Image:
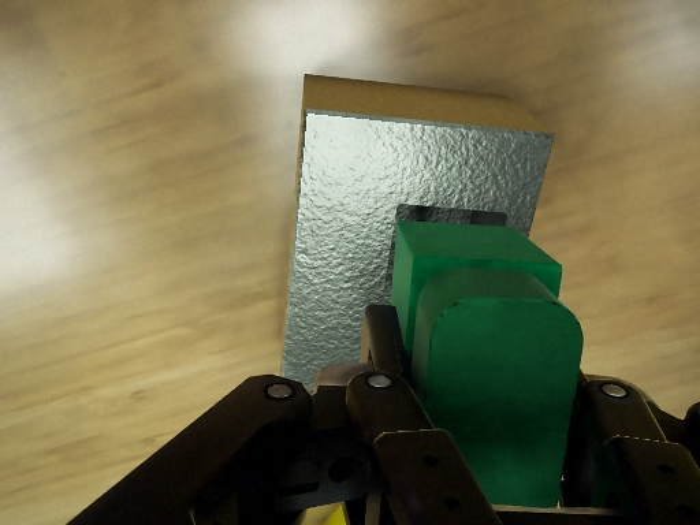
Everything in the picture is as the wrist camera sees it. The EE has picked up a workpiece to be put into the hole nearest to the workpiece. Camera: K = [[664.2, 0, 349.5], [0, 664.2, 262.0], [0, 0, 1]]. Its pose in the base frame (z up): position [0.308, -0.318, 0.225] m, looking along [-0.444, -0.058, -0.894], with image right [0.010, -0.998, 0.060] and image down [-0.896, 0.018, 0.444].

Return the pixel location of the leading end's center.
(444, 336)

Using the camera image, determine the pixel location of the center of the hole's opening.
(434, 305)

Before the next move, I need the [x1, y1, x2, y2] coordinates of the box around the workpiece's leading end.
[379, 220, 516, 443]

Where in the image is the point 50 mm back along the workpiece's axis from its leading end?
(483, 427)

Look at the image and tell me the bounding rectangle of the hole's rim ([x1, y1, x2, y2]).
[368, 203, 508, 392]

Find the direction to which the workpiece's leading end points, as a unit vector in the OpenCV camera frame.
[-0.02, -0.26, 0.97]

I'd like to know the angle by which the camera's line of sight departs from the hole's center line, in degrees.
32°

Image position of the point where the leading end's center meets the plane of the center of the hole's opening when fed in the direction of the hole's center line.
(429, 293)

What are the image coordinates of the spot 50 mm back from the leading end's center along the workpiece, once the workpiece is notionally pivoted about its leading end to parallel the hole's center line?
(490, 468)

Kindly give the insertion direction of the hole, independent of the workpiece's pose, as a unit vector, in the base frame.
[0.00, 0.00, -1.00]

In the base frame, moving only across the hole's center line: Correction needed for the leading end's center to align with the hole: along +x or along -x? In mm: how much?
-x, 4.2 mm

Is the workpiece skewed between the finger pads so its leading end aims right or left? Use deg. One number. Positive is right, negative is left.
0

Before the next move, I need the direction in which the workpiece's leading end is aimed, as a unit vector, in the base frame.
[-0.20, -0.04, -0.98]

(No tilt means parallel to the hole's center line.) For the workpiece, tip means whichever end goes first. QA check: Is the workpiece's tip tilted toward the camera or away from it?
The tip is tilted 12° away from the camera.

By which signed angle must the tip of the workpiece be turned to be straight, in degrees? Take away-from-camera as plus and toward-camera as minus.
-12°

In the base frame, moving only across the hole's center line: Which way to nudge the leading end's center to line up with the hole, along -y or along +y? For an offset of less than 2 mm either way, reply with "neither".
neither

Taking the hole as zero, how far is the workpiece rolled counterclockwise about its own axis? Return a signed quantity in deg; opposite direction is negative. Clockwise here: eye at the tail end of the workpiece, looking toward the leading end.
+3

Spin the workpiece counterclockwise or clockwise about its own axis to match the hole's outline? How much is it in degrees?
Clockwise, 3°

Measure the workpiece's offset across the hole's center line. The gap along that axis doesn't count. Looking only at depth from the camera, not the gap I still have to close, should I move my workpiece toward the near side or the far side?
Toward the far side.

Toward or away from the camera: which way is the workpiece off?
Toward the camera

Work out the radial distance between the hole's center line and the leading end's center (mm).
4.5 mm
